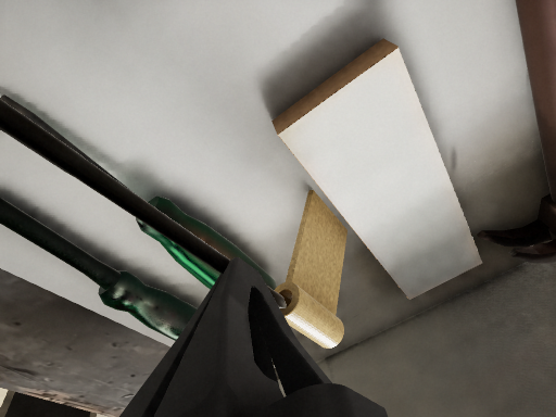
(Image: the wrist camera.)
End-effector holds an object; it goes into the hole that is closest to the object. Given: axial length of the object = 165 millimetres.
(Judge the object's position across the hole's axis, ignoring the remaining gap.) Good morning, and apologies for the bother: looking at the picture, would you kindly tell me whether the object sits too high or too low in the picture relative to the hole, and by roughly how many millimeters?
Too low, by 2.6 mm

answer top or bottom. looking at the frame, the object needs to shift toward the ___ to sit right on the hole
top

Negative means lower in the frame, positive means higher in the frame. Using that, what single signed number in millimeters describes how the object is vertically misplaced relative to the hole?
-2.6 mm

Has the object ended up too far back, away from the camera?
No

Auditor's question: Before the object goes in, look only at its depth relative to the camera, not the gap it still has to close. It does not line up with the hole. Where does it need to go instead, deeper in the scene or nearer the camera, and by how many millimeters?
Deeper in the scene, 4.6 mm

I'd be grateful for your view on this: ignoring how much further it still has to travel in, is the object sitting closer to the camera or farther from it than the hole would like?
closer

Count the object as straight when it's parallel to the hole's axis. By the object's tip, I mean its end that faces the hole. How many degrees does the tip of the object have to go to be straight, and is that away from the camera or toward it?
6°, away from the camera
